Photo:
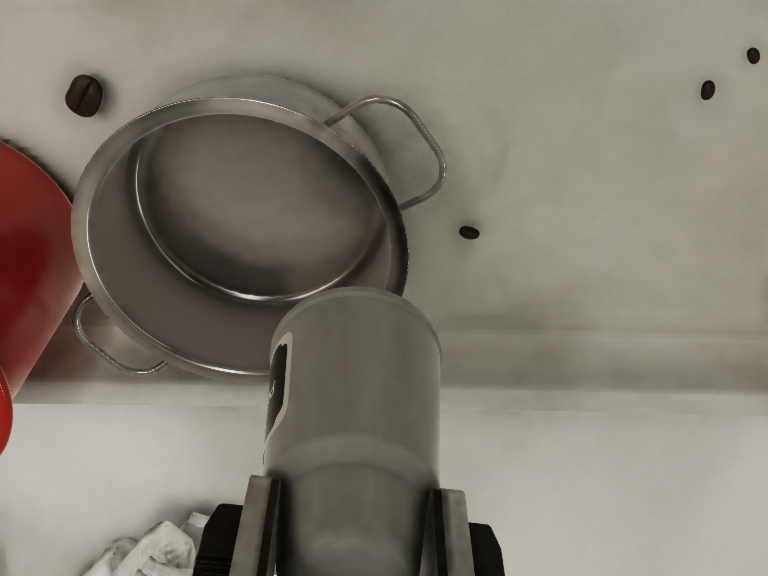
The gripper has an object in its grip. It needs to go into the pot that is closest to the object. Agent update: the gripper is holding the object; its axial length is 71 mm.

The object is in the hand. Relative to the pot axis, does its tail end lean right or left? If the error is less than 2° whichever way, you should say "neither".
neither
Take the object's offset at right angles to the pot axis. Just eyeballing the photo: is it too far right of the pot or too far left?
It's too far right.
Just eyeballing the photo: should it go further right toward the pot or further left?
It should go further left.
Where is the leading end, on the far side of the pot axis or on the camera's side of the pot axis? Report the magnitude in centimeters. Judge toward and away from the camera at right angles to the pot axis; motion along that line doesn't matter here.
Far side, 0.71 cm
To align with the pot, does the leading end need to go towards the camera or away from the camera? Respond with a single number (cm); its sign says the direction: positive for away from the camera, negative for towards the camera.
-0.71
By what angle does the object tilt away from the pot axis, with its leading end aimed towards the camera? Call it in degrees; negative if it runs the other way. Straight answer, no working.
-1
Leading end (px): (356, 356)
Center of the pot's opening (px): (241, 259)
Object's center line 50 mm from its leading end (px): (350, 501)
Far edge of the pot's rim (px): (230, 373)
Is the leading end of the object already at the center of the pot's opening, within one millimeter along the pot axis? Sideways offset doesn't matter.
No
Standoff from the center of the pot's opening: 2.75 cm
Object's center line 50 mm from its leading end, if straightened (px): (350, 504)
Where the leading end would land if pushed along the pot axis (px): (359, 298)
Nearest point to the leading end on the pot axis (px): (225, 315)
